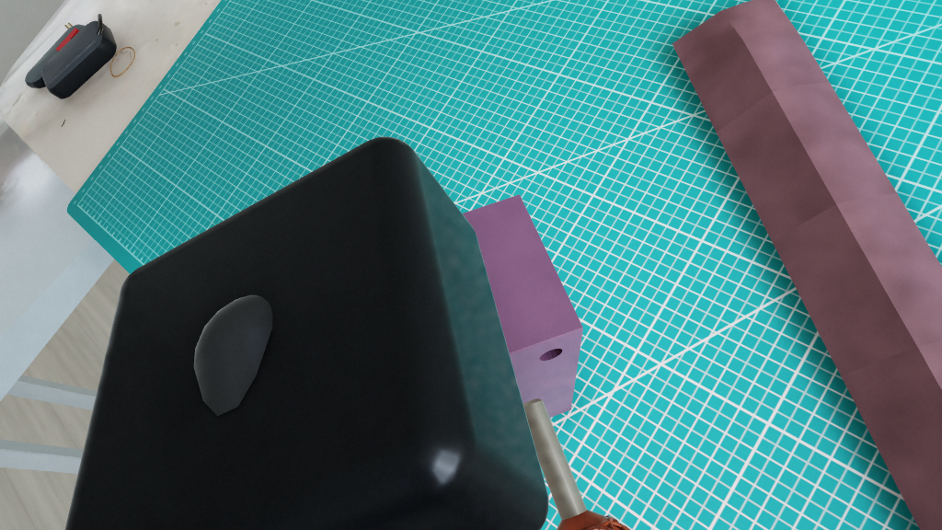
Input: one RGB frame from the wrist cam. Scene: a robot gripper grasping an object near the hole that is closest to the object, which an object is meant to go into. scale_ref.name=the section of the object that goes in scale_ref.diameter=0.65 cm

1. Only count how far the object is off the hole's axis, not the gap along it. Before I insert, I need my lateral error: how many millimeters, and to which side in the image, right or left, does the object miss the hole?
10.4 mm, left

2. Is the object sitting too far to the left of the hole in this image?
Yes

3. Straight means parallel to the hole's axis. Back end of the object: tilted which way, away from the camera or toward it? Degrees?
Away from the camera, 12.6°

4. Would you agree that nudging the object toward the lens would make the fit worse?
Yes
